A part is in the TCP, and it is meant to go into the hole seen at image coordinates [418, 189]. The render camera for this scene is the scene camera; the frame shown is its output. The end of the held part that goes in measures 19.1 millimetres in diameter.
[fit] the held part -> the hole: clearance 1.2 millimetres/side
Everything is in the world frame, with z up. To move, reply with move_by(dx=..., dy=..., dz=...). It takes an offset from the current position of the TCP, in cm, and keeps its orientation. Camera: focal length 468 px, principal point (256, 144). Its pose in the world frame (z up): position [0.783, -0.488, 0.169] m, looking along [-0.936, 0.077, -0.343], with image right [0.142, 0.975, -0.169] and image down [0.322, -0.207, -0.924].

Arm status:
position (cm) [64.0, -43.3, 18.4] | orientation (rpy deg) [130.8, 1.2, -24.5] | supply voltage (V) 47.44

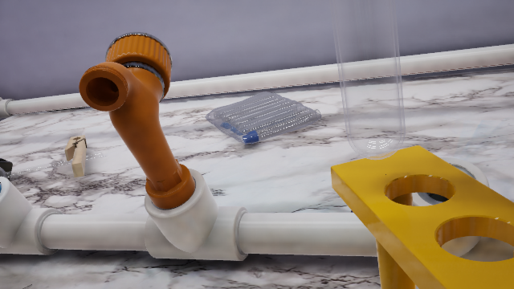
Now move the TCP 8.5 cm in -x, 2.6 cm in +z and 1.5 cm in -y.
move_by(dx=-8.5, dy=-1.5, dz=2.6)

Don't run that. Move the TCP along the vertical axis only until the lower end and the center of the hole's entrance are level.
move_by(dx=0.0, dy=0.0, dz=-1.0)
